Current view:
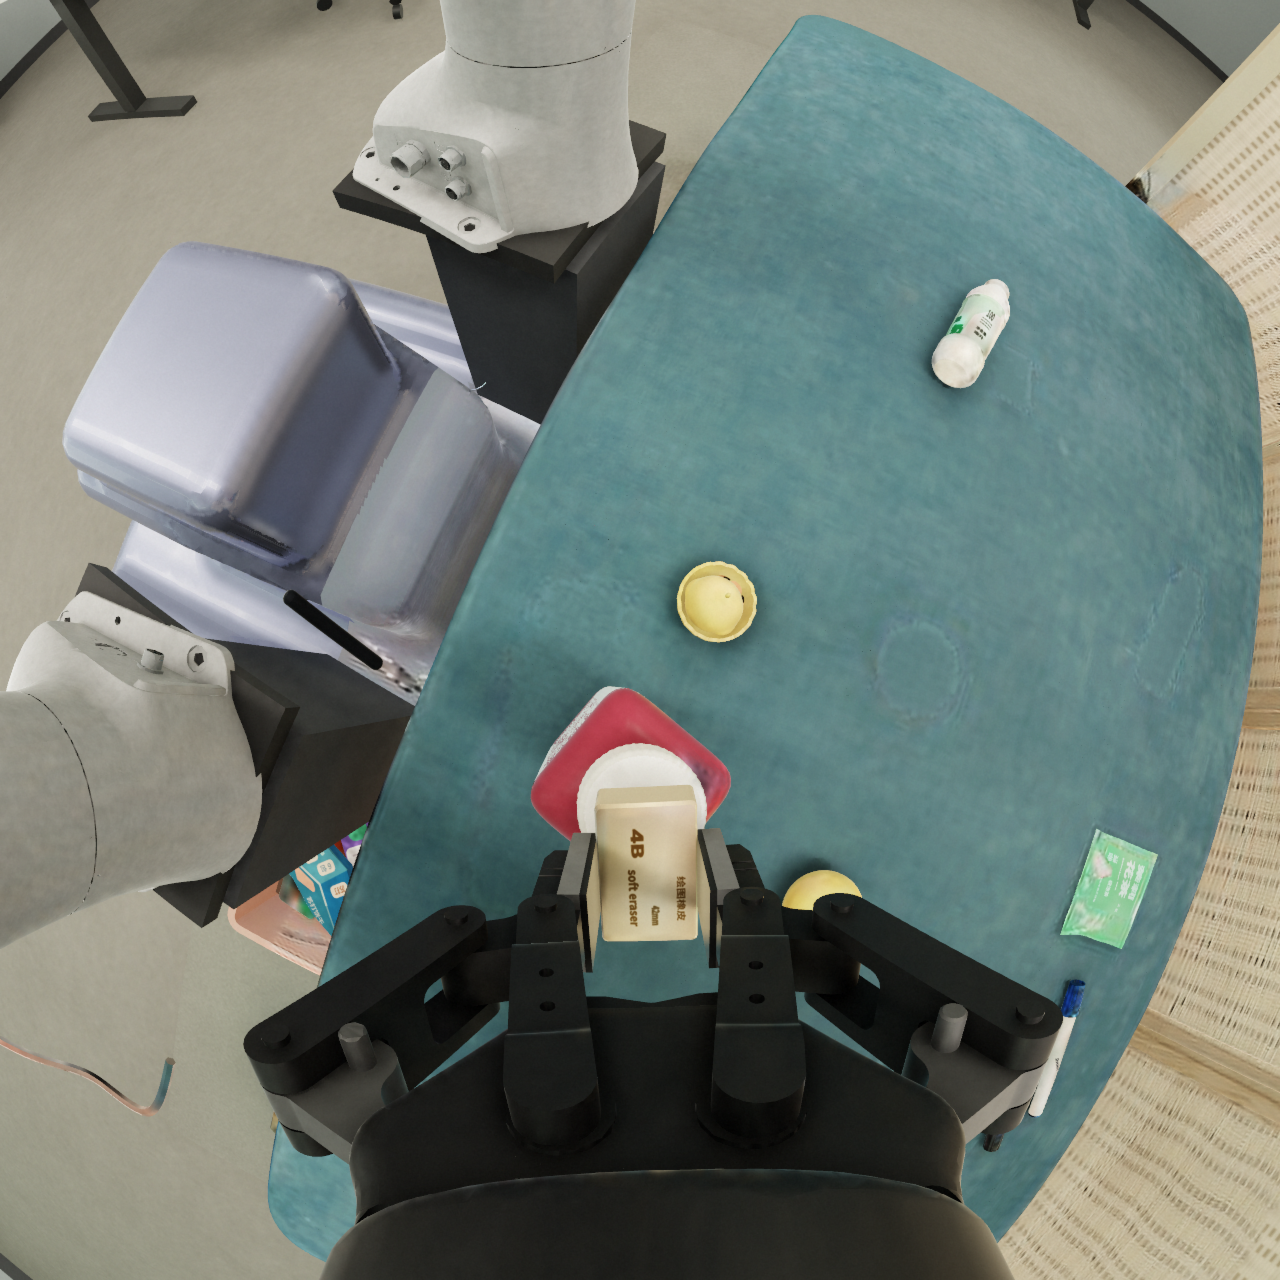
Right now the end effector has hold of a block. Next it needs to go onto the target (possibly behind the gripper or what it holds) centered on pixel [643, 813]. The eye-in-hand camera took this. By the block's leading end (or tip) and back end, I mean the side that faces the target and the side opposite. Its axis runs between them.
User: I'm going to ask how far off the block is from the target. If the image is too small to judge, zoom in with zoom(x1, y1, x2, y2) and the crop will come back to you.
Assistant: zoom(530, 680, 810, 960)
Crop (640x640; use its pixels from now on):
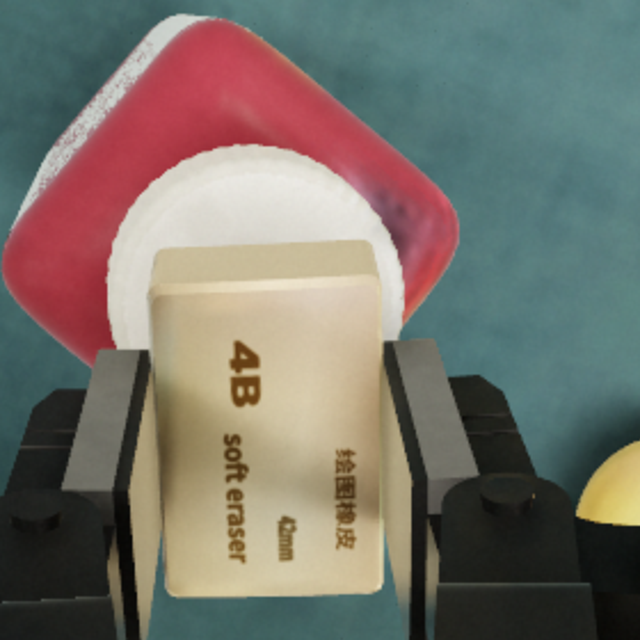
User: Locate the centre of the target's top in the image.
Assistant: (259, 306)
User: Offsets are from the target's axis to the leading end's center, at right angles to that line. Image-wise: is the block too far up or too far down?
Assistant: Too far down
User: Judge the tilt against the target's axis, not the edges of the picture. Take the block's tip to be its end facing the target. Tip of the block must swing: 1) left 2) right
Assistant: 1
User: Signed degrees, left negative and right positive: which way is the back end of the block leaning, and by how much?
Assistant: -5°
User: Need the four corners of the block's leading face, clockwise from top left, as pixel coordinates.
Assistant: (151, 245), (373, 238), (375, 543), (171, 549)
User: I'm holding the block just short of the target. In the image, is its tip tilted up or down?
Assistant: Up
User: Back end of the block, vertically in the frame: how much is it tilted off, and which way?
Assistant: 11°, down
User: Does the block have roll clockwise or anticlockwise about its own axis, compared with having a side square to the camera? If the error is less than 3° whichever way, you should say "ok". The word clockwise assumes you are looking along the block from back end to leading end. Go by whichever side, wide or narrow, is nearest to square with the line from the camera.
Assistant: ok
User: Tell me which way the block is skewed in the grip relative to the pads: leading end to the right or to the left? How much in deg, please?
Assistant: 0°
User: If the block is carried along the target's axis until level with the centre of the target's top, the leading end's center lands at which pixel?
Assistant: (259, 381)
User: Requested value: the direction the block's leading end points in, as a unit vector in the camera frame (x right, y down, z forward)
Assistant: [0.00, -0.12, 0.99]
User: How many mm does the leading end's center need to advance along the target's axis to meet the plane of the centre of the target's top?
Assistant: Unclear when looking along the axis: about 0 to 16 mm. A side view would help.
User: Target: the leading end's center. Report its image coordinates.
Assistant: (268, 403)
